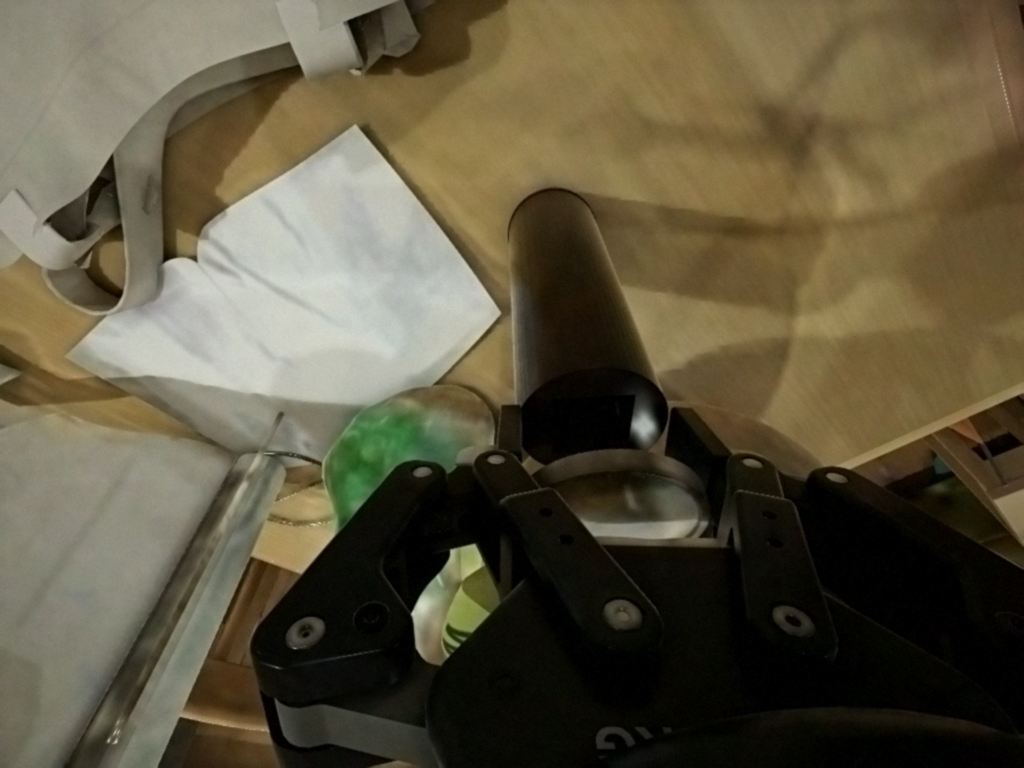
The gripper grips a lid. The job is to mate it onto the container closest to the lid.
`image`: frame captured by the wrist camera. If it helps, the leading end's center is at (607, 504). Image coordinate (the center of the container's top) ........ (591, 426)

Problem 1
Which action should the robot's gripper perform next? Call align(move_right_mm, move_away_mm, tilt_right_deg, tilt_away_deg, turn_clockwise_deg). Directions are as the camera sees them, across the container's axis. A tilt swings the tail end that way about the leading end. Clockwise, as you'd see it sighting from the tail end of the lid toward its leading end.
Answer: align(0.2, 0.8, 3, -3, 0)
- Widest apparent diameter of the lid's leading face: 190 px
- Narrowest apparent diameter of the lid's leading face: 98 px
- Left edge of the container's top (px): (517, 439)
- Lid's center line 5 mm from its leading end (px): (609, 519)
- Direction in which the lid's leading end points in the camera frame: [0.03, -0.71, 0.71]
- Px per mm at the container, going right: 2.8
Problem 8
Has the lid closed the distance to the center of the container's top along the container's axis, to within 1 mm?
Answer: No
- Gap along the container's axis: 34 mm
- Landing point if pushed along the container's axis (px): (590, 424)
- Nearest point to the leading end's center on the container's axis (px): (608, 506)
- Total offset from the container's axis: 1 mm
